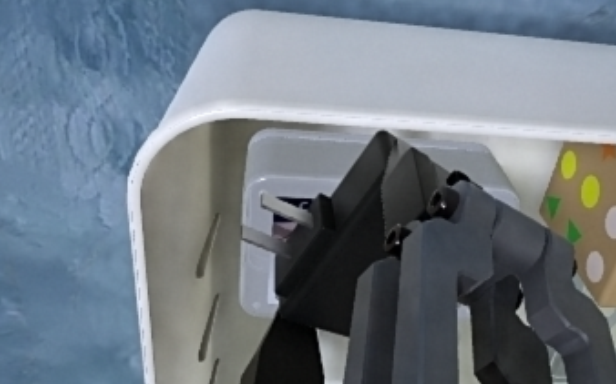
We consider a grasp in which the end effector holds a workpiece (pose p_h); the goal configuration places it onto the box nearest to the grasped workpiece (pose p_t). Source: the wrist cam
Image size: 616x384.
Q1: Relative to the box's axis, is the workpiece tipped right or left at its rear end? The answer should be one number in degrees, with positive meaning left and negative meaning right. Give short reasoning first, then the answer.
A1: Leading end at x=367, y=221
10 mm back along its center line: x=371, y=240
If it were straight, that would be at x=371, y=240
The difference has a component of 0.2 px right
At about 3.3 px/mm, that's 0.2 / 3.3 = 0.1 mm
Its rear end leans asin(0.1 / 10) = 1° that way, so its leading end points left
Final answer: -1

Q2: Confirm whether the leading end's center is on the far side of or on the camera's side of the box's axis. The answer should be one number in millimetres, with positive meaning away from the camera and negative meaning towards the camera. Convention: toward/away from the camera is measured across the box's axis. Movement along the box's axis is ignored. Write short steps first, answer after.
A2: Leading end at x=367, y=221, box at x=377, y=258
Gap along the axis ≈ 2.3 mm
Pushed straight on, it lands at x=366, y=216
Its miss has a component of 42.8 px towards the camera
Scale that way ≈ 2.39 px/mm
Offset = 42.8 / 2.39 = 17.9 mm
Final answer: -17.9

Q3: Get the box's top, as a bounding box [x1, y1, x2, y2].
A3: [238, 174, 528, 324]

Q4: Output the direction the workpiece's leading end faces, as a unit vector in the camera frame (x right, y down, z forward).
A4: [-0.12, -0.56, 0.82]
